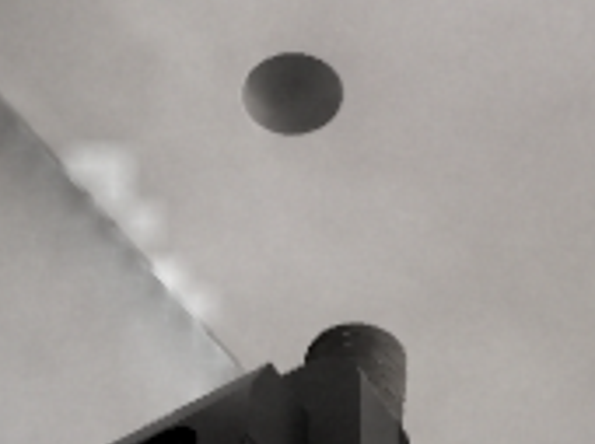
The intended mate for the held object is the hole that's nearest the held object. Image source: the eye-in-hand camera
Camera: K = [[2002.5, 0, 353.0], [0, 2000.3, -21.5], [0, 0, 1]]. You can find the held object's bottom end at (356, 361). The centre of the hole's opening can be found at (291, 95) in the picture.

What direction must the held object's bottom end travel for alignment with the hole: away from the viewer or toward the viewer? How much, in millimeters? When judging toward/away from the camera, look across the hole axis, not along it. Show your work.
Leading end at (356, 361), hole at (291, 95)
Gap along the axis ≈ 29.7 mm
Pushed straight in, it lands at (339, 138)
Its miss has a component of 45.7 px away from the viewer
Scale that way ≈ 8.78 px/mm
Offset = 45.7 / 8.78 = 5.2 mm
Answer: Toward, 5.2 mm
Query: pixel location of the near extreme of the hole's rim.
(289, 54)
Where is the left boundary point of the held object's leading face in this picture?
(304, 360)
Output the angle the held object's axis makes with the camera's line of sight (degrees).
41°
